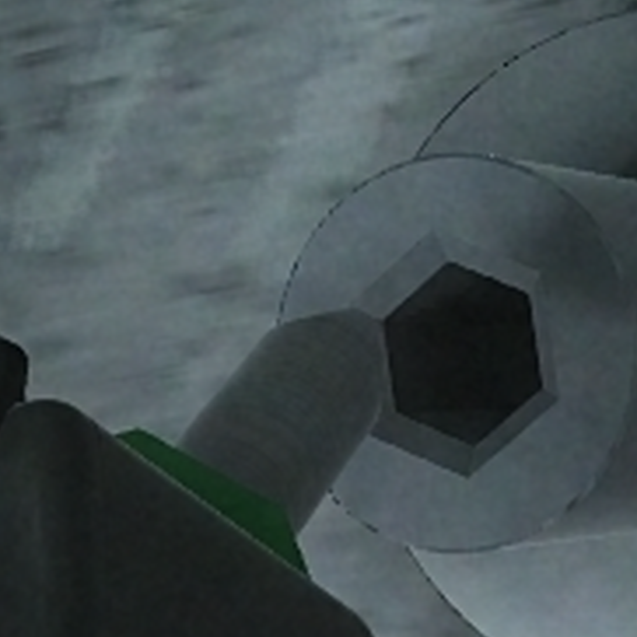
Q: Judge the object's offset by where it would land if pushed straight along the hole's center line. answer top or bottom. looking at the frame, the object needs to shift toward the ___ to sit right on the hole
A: bottom
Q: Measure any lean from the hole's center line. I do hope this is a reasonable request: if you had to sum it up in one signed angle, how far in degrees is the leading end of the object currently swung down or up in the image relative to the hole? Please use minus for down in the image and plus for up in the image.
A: +22°
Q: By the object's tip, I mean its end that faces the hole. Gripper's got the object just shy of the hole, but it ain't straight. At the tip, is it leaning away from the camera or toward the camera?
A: Away
